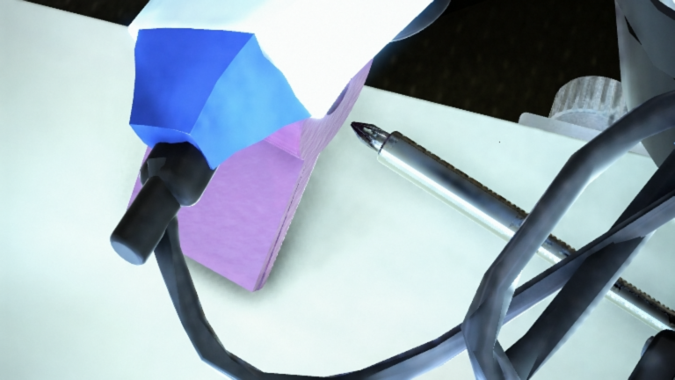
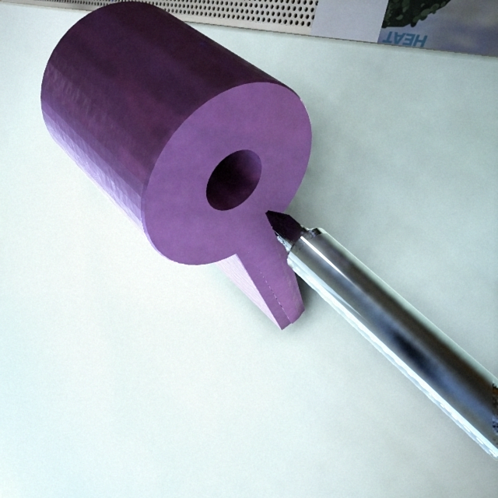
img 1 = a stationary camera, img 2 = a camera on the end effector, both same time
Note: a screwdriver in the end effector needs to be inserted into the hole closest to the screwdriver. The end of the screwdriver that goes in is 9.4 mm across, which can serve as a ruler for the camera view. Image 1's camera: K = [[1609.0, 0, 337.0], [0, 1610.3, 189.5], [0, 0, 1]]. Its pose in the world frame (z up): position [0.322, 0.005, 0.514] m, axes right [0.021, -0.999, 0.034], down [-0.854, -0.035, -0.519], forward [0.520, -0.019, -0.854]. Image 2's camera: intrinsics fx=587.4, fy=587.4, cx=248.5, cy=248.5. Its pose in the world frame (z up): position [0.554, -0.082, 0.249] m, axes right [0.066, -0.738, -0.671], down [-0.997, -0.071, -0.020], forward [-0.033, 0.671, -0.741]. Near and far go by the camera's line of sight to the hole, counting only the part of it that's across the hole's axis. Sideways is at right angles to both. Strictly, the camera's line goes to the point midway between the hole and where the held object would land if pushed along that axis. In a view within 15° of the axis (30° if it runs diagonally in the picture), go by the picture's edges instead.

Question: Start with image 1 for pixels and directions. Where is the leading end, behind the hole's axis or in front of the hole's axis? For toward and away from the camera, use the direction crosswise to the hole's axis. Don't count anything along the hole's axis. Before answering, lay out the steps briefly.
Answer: Image 1: leading end at (351, 123), hole at (338, 92)
Image 2: leading end at (267, 212), hole at (234, 180)
Let g be the gap along the axis, d the offset away from image 1's camera, and s the offset downward in image 1
s ≈ 5.8 mm
In image 1 it looks 6.7 mm out along the axis: 0.96 g + 0.27 d = 6.7
In image 2 it looks 0.8 mm across the axis (down is positive): -0.79 d + 0.62 s = 0.8
Solving: g = 6.0 mm, d = 3.5 mm
=> behind
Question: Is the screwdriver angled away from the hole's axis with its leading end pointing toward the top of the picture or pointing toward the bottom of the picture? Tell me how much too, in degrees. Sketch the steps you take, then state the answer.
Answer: Leading end at (351, 123)
50 mm back along its center line: (511, 223)
If it were straight, that would be at (518, 209)
The difference has a component of 16.1 px toward the bottom of the picture
At about 3.89 px/mm, that's 16.1 / 3.89 = 4.1 mm
Its tail end leans asin(4.1 / 50) = 5° that way, so its leading end points toward the top of the picture
=> 5° up
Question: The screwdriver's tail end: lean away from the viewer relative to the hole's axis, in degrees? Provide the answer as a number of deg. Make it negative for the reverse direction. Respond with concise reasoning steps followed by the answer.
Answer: If it were straight, the screwdriver would be seen about 75° from end-on
It's seen about 77° from end-on
Its tail end leans 77 - 75 = 2° away from the viewer, so its leading end points toward the viewer
=> 2
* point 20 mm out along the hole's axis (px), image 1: (404, 125)
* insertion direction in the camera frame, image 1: [-0.86, -0.45, 0.24]
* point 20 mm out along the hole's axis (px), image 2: (302, 236)
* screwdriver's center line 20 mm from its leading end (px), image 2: (337, 275)
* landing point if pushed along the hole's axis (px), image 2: (248, 197)
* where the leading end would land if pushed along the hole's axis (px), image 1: (332, 113)
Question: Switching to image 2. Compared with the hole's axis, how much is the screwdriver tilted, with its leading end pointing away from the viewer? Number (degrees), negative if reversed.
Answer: -5
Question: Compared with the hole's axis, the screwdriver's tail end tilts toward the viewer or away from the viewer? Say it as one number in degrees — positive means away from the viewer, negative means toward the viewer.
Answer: 5
